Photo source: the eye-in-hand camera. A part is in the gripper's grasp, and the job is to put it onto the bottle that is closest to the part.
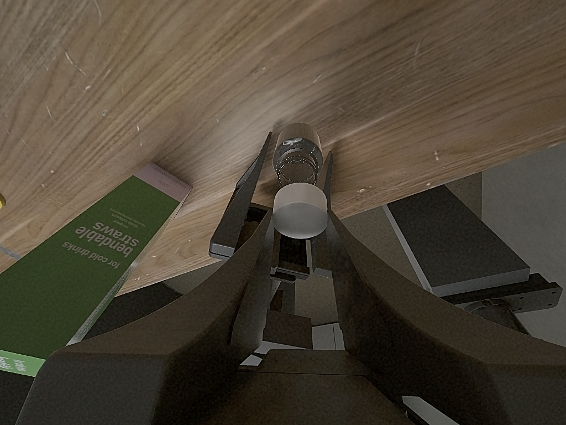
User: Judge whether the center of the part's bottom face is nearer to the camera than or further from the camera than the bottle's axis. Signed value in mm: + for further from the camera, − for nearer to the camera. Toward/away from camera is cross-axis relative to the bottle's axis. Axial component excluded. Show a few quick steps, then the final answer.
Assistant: Leading end at (300, 202), bottle at (296, 178)
Gap along the axis ≈ 27.7 mm
Pushed straight on, it lands at (300, 183)
Its miss has a component of 4.6 px further from the camera
Scale that way ≈ 1.08 px/mm
Offset = 4.6 / 1.08 = 4.3 mm
=> 4.3
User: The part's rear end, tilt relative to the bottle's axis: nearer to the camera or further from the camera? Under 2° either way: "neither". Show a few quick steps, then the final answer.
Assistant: If it were straight, the part would be seen about 35° from end-on
It's seen about 44° from end-on
Its rear end leans 44 - 35 = 9° further from the camera, so its leading end points nearer to the camera
=> Further
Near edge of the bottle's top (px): (297, 159)
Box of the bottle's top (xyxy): [276, 159, 317, 195]
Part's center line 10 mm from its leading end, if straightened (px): (300, 211)
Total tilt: 9°
